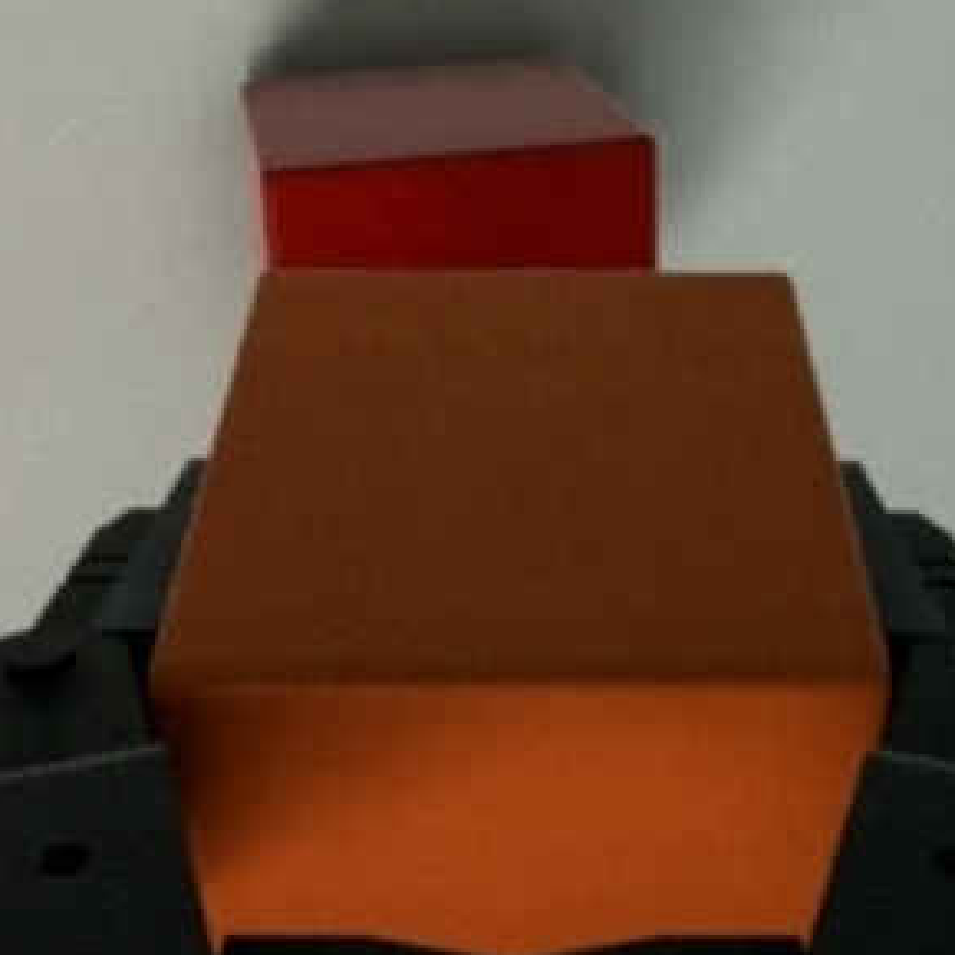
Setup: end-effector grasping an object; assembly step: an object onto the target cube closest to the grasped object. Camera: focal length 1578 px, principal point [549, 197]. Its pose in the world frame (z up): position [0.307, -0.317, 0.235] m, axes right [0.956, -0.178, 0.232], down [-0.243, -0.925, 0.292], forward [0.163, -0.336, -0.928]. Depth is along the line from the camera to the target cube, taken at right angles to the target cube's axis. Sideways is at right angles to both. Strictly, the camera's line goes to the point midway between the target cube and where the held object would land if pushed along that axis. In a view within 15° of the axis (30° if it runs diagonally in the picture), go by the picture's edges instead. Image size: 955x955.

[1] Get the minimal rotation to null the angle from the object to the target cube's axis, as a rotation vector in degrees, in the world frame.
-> [-11, 15, 0]
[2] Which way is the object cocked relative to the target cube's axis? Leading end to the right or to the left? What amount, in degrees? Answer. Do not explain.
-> right, 17°
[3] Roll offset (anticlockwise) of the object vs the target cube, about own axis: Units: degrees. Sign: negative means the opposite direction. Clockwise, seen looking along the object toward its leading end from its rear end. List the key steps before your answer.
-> Across its leading end, its midline runs from [278, 470] to [771, 471]
Matched to the target cube, that would run from [278, 471] to [771, 470]
So it's rolled about 0°
Final answer: 0
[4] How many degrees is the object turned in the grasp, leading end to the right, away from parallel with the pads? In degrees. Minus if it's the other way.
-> 0
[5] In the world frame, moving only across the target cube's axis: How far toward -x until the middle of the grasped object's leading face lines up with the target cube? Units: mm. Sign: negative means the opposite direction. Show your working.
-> Move to the right ≈ 1.1 mm, along [0.98, 0.22, 0.00]
Move further from the camera ≈ 4.5 mm, along [0.22, -0.98, 0.00]
x: 1.1 × 0.98 + 4.5 × 0.22 = 2.1 mm
Final answer: -2.1
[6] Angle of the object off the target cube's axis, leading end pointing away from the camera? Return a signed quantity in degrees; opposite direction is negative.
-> -8
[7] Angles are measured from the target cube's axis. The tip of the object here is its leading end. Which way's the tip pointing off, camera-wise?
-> Toward the camera.
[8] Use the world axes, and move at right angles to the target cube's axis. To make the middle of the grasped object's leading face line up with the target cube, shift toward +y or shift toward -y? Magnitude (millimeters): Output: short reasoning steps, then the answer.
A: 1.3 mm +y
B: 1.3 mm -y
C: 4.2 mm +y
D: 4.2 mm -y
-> Move to the right ≈ 1.1 mm, along [0.98, 0.22, 0.00]
Move further from the camera ≈ 4.5 mm, along [0.22, -0.98, 0.00]
y: 1.1 × 0.22 + 4.5 × -0.98 = -4.2 mm
Final answer: D
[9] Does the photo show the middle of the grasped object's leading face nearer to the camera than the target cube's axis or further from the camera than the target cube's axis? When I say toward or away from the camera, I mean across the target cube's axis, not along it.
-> nearer
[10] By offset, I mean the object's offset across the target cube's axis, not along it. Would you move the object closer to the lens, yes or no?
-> No
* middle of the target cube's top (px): [473, 341]
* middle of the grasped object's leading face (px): [525, 470]
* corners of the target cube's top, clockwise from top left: [259, 173], [659, 137], [660, 488], [290, 539]
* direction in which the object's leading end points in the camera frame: [-0.01, -0.51, 0.86]
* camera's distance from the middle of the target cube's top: 20.3 cm
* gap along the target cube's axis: 43.3 mm
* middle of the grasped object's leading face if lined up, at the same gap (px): [551, 500]
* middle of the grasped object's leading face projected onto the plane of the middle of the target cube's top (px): [451, 316]
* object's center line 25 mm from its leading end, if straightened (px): [588, 601]
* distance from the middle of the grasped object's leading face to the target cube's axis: 4.6 mm
